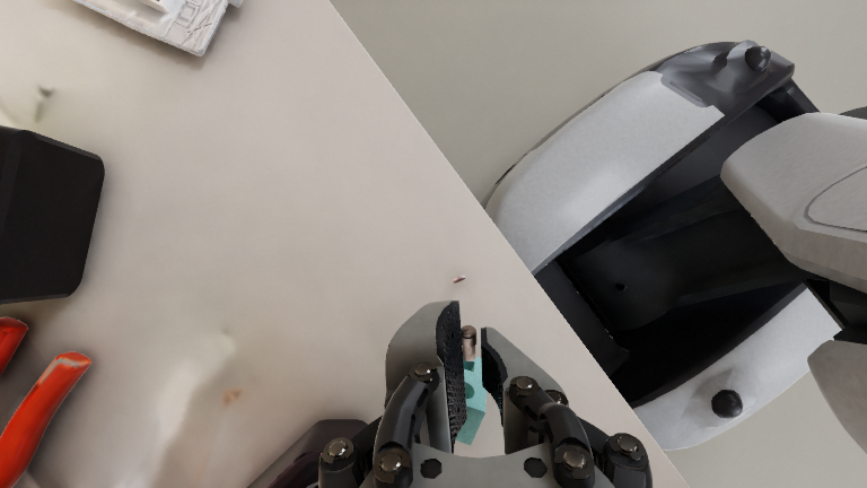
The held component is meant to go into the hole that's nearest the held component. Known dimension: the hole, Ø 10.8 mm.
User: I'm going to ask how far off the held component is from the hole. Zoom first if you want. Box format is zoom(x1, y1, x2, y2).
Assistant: zoom(400, 290, 520, 410)
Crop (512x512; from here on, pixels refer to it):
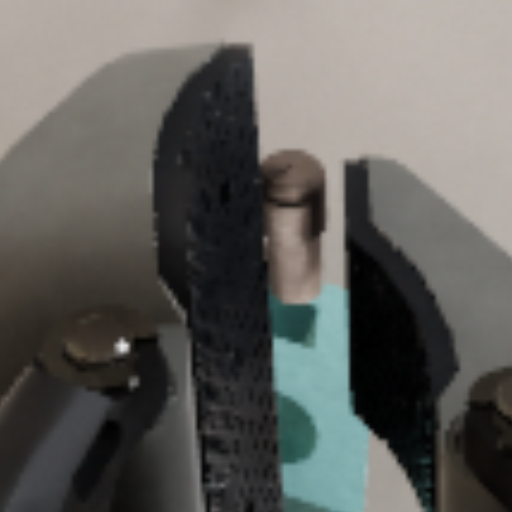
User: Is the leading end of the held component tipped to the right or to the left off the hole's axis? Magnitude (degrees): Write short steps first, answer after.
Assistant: Leading end at (296, 290)
10 mm back along its center line: (292, 214)
If it were straight, that would be at (324, 217)
The difference has a component of 30.7 px to the left
At about 9.76 px/mm, that's 30.7 / 9.76 = 3.1 mm
Its rear end leans asin(3.1 / 10) = 18° that way, so its leading end points to the right
Answer: 18° right
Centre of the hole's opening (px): (272, 425)
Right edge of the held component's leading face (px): (322, 294)
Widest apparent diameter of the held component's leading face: 54 px
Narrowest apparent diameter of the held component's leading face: 37 px
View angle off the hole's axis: 48°
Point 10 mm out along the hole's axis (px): (298, 359)
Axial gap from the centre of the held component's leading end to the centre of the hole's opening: 20.4 mm
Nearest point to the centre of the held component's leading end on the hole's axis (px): (327, 287)
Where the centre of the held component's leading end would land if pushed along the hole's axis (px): (242, 428)
